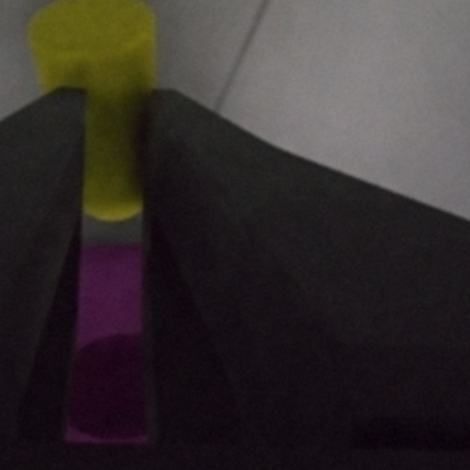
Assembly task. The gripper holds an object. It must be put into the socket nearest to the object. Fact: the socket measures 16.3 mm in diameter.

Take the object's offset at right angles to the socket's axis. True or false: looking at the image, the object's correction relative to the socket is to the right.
False
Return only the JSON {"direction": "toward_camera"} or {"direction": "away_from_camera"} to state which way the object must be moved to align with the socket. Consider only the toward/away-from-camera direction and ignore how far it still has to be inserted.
{"direction": "toward_camera"}
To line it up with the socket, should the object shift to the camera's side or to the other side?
the camera's side
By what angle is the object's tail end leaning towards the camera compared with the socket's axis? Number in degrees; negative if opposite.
-1
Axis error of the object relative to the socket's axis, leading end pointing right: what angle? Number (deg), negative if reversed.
-1
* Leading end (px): (117, 209)
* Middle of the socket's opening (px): (121, 384)
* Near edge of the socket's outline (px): (129, 438)
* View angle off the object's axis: 52 degrees
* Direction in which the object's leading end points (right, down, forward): [0.09, 0.82, 0.57]
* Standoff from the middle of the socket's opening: 20 mm
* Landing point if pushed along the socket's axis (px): (136, 332)
